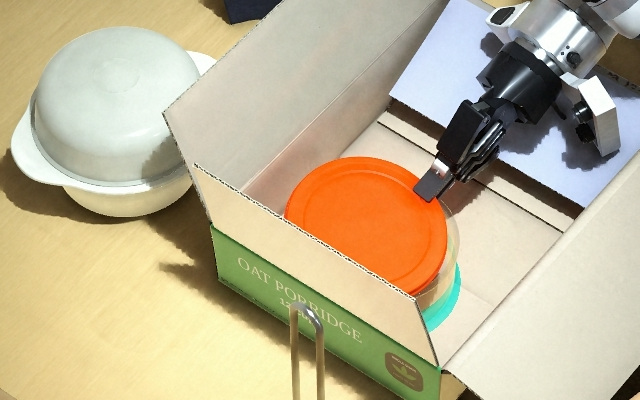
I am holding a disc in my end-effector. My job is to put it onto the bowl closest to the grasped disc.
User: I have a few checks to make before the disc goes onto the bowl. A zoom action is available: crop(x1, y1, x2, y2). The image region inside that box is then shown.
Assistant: crop(200, 70, 510, 380)
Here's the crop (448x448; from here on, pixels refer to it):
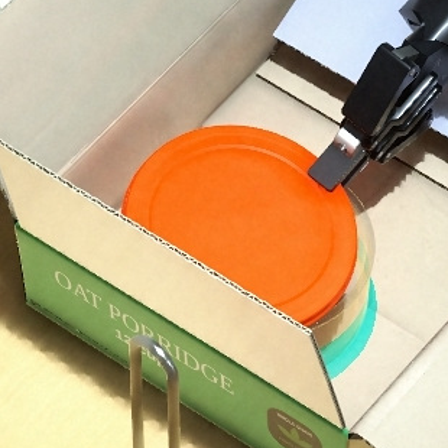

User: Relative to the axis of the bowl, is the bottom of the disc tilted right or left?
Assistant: Left

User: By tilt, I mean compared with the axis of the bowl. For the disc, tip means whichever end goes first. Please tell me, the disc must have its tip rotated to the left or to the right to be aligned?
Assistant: To the right.

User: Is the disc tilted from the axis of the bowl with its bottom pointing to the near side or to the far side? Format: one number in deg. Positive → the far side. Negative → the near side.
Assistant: 7

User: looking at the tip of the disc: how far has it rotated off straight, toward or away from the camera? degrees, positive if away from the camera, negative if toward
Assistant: +7°

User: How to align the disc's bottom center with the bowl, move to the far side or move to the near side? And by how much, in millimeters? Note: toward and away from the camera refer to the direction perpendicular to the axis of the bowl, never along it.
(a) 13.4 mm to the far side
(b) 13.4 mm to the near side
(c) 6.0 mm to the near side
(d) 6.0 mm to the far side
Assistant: d

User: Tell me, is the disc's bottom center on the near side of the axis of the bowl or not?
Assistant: Yes

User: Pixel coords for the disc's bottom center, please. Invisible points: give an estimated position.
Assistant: x=239, y=232

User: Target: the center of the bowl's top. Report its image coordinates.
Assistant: x=264, y=242

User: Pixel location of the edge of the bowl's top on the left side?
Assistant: x=153, y=242

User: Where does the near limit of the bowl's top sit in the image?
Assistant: x=264, y=334

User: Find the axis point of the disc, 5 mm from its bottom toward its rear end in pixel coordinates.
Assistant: x=240, y=229

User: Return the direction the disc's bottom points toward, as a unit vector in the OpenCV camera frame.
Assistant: [-0.16, 0.49, 0.86]

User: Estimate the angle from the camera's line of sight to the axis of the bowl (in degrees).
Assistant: 36°

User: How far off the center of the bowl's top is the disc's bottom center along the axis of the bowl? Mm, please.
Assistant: 19.0 mm

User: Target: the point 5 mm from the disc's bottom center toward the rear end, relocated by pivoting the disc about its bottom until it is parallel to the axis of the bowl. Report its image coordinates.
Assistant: x=239, y=228

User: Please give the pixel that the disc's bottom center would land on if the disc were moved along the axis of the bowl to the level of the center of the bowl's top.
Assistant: x=239, y=249
